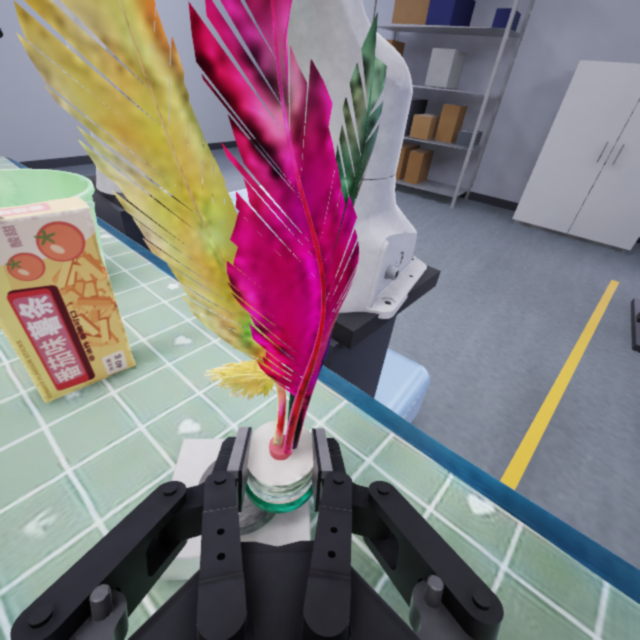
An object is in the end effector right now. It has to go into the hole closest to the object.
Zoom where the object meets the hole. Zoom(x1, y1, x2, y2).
zoom(120, 310, 440, 630)
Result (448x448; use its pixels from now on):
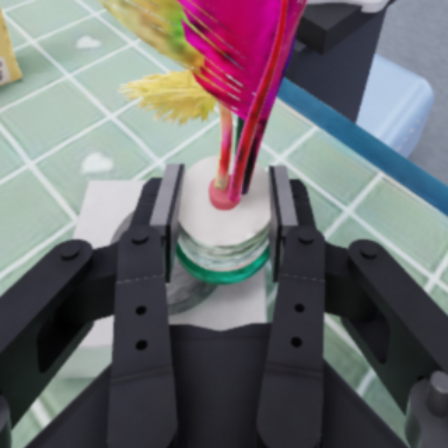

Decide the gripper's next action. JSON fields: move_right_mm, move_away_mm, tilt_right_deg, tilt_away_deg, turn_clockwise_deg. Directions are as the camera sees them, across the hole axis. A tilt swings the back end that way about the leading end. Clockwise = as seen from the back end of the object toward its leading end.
{"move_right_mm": -22.6, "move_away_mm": 4.2, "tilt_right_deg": 1, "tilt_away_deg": 1, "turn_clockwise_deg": 0}

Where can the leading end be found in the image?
(225, 231)

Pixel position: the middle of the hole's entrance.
(170, 249)

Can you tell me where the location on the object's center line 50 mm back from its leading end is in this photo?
(225, 154)

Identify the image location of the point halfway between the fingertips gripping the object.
(225, 194)

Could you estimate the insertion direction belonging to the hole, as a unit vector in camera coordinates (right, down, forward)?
[-0.09, 0.80, 0.59]

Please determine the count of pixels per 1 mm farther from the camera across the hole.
2.3

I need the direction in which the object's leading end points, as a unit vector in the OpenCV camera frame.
[-0.07, 0.80, 0.60]

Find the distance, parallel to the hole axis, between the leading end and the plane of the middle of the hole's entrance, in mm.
17.1 mm

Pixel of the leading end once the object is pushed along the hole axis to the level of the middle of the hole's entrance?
(224, 252)

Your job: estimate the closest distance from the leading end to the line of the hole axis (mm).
23.0 mm
